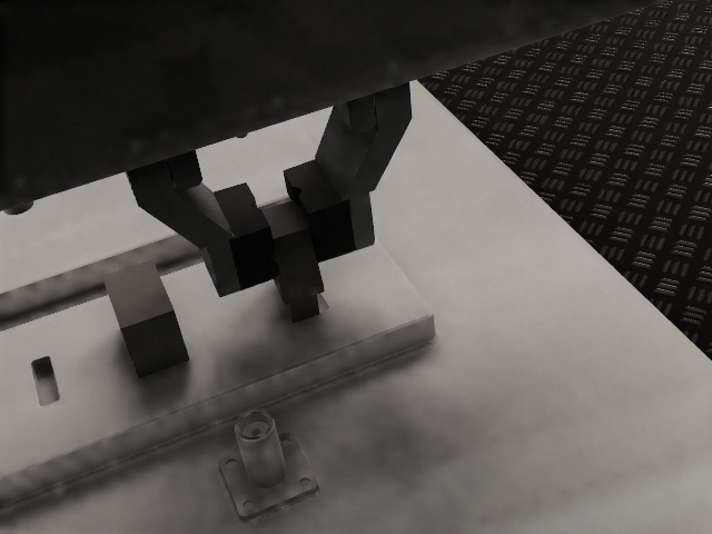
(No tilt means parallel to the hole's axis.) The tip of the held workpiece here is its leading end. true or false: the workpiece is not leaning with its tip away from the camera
false
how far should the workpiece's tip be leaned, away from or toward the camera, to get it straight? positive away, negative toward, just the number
-10.3°
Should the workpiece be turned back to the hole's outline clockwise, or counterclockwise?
counterclockwise
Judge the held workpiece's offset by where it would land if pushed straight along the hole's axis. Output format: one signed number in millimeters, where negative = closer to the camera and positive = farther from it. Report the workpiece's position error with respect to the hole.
-2.2
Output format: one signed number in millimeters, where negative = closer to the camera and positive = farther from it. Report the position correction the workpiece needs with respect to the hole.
2.2
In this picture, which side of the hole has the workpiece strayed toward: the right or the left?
It has strayed toward the left.
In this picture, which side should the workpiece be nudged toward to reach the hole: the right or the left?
It should be nudged toward the right.
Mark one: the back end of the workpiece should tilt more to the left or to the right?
left
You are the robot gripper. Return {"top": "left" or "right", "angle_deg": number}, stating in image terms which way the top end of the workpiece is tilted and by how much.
{"top": "right", "angle_deg": 1.8}
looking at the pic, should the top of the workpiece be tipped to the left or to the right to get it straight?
left
